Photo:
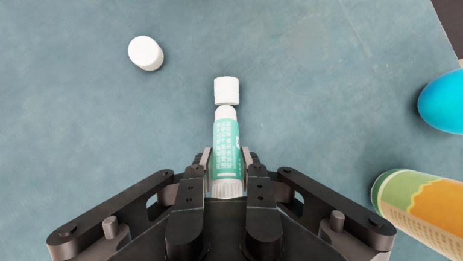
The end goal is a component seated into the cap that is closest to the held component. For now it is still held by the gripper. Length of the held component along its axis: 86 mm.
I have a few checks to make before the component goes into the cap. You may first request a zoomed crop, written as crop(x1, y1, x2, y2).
crop(180, 90, 280, 190)
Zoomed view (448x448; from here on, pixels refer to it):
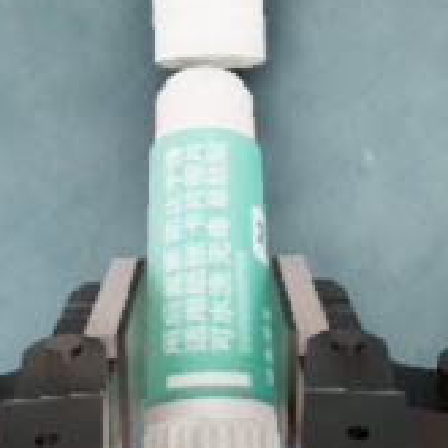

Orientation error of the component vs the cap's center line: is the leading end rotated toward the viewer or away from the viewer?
Away

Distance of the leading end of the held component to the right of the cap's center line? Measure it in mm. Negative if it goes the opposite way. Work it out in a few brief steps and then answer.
Leading end at (204,91), cap at (210,63)
Gap along the axis ≈ 6.6 mm
Pushed straight in, it lands at (203,62)
Its miss has a component of 6.8 px to the left
Scale that way ≈ 4.38 px/mm
Offset = 6.8 / 4.38 = 1.6 mm
=> -1.6
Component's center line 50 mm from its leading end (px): (208,300)
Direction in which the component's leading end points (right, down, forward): [-0.03, -0.88, 0.47]
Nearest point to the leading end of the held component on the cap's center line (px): (211,91)
